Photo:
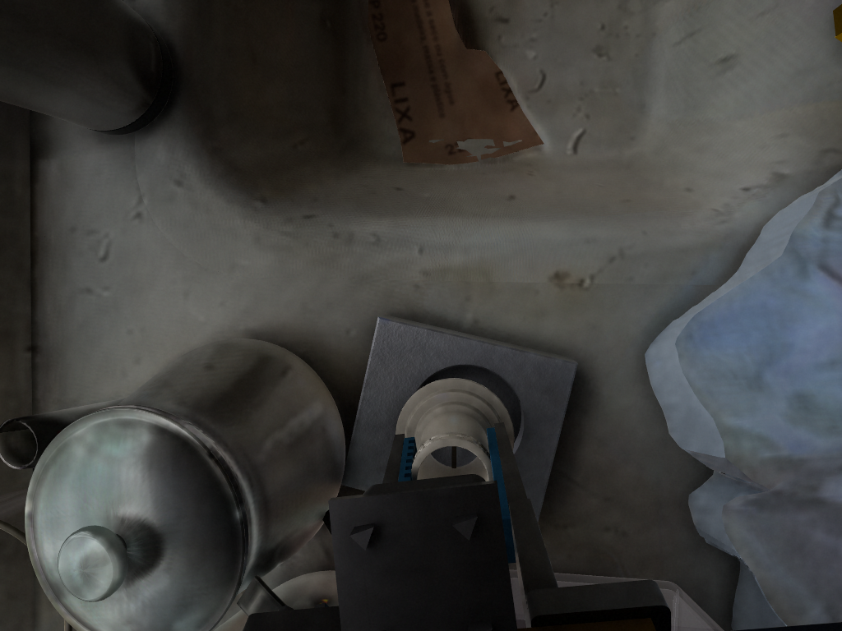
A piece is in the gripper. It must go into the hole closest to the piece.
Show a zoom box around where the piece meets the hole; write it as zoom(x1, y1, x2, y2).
zoom(320, 300, 540, 520)
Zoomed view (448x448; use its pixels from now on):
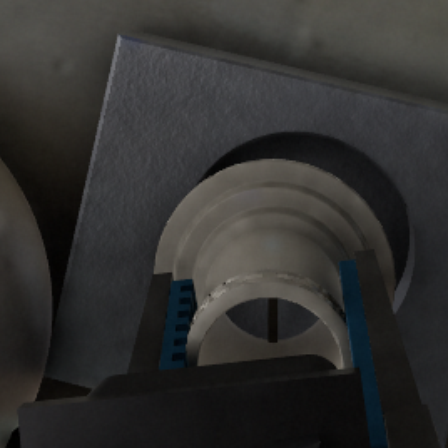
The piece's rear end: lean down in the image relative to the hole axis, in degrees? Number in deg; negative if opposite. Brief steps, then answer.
Leading end at (273, 277)
30 mm back along its center line: (271, 322)
If it were straight, that would be at (270, 325)
The difference has a component of 2.4 px up in the image
At about 5.34 px/mm, that's 2.4 / 5.34 = 0.4 mm
Its rear end leans asin(0.4 / 30) = 1° that way, so its leading end points down in the image
Answer: -1
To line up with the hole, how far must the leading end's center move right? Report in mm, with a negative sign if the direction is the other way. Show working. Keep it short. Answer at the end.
Leading end at (273, 277), hole at (295, 248)
Gap along the axis ≈ 21.9 mm
Pushed straight in, it lands at (275, 250)
Its miss has a component of 20.5 px left
Scale that way ≈ 4.32 px/mm
Offset = 20.5 / 4.32 = 4.7 mm
Answer: 4.7
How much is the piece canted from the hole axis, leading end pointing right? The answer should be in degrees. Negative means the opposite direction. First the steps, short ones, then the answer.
Leading end at (273, 277)
30 mm back along its center line: (271, 322)
If it were straight, that would be at (270, 325)
The difference has a component of 1.0 px right
At about 5.45 px/mm, that's 1.0 / 5.45 = 0.2 mm
Its rear end leans asin(0.2 / 30) = 0° that way
Answer: 0
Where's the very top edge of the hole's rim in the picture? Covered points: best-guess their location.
(296, 131)
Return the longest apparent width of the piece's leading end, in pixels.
241
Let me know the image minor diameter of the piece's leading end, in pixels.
234
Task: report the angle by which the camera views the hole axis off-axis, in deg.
15
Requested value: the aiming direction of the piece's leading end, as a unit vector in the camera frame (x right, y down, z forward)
[0.08, -0.04, 1.00]
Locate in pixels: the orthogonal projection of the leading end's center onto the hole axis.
(296, 275)
